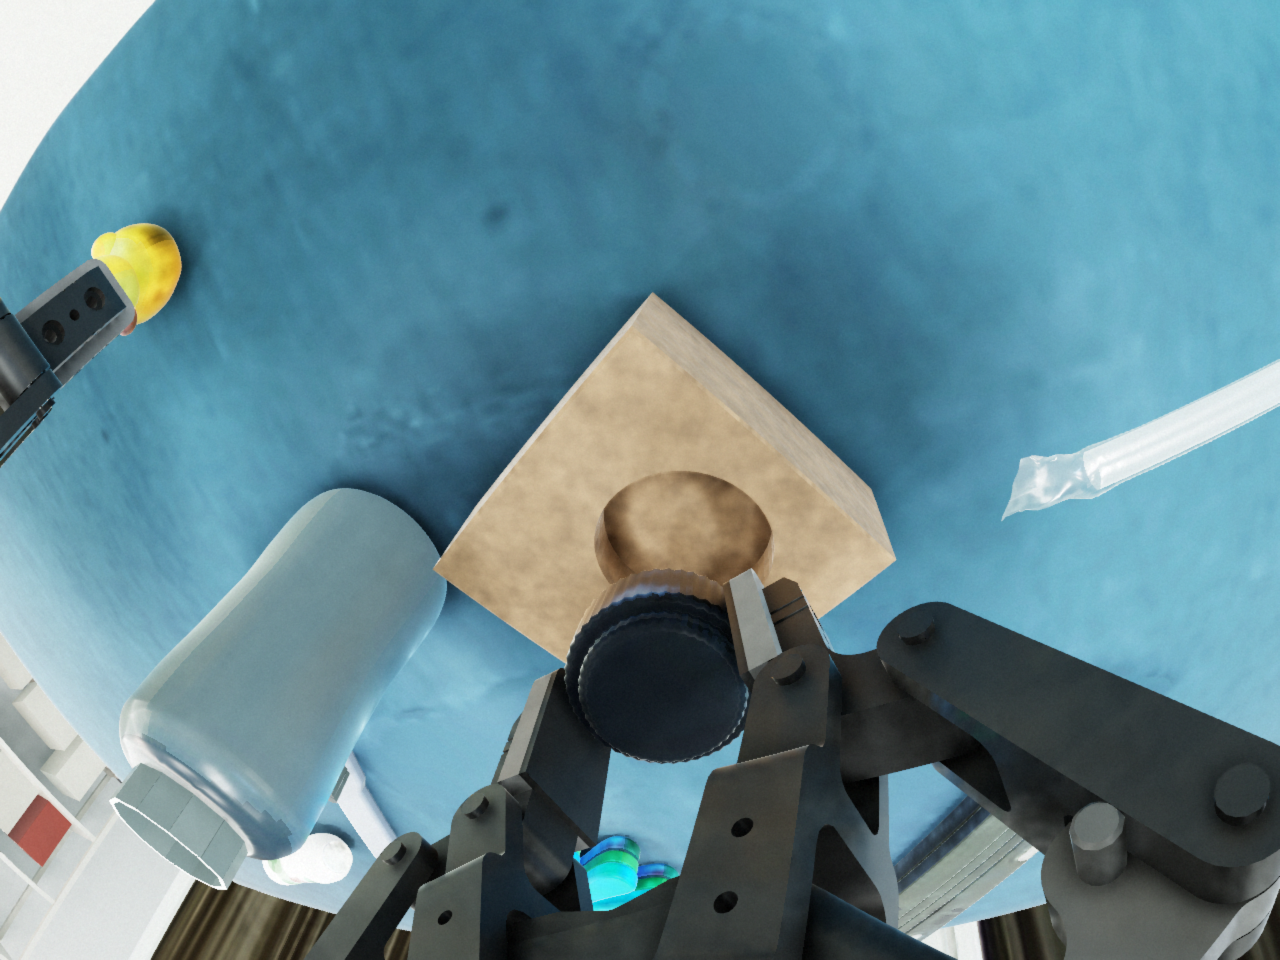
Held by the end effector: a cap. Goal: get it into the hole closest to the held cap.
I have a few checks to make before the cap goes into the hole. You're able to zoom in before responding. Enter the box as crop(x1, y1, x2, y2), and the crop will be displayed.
crop(490, 370, 910, 790)
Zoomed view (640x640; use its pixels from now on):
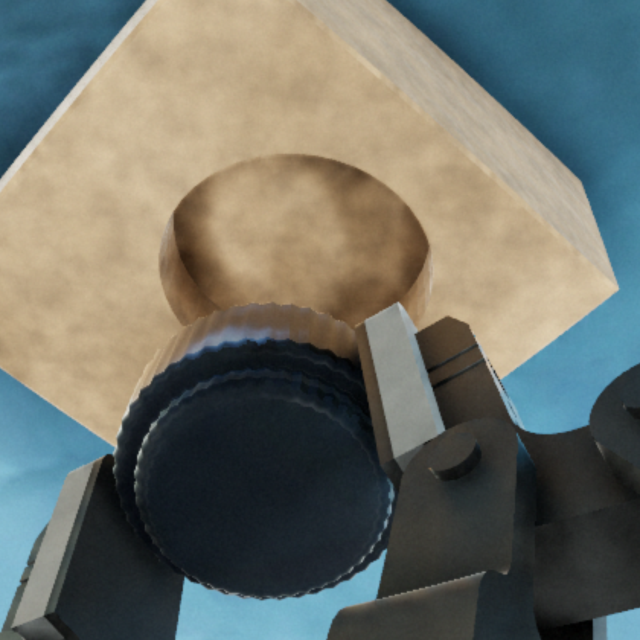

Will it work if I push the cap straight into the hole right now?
No. Tilt the cap's rear end 17° away from the camera, pivoting on its leading end. Move the cap 15.7 mm toward the camera. Then push it straight in.

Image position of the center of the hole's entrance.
(294, 276)

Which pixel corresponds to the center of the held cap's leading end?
(269, 430)

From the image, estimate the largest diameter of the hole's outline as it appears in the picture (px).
275

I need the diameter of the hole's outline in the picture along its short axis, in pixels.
225

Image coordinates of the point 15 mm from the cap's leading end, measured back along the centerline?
(263, 482)

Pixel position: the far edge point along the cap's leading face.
(252, 543)

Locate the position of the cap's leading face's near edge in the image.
(287, 301)

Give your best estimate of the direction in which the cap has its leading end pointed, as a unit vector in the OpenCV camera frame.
[0.09, -0.21, 0.97]

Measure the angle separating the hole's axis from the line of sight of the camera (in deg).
35

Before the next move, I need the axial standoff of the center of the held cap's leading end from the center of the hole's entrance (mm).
18.3

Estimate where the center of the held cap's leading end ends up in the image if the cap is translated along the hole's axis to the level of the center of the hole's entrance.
(281, 353)

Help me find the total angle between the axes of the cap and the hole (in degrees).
17
